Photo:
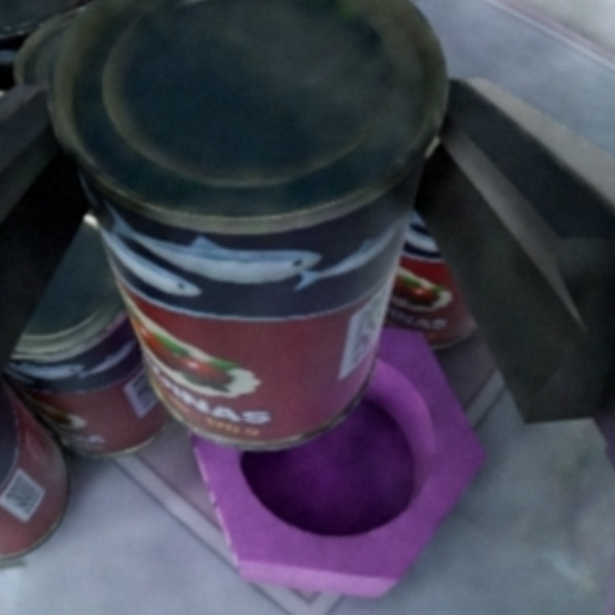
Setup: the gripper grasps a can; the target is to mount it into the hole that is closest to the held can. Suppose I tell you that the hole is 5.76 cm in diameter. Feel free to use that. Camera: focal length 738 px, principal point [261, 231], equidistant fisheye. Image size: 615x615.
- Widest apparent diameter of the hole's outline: 198 px
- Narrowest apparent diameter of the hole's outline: 185 px

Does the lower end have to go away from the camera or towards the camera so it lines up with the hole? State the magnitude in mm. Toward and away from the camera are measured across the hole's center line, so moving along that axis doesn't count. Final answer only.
Towards, 6 mm

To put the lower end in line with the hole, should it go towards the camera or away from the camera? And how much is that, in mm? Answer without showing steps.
Towards, 6 mm
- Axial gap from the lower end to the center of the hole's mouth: 49 mm
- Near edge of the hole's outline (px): [328, 536]
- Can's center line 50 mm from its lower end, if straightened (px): [255, 212]

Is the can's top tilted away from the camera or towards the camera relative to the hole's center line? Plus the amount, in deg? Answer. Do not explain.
Towards, 1°
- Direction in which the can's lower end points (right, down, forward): [0.02, 0.56, 0.83]
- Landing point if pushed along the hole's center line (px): [262, 411]
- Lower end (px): [260, 338]
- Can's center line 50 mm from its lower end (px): [254, 215]
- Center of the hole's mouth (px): [336, 439]
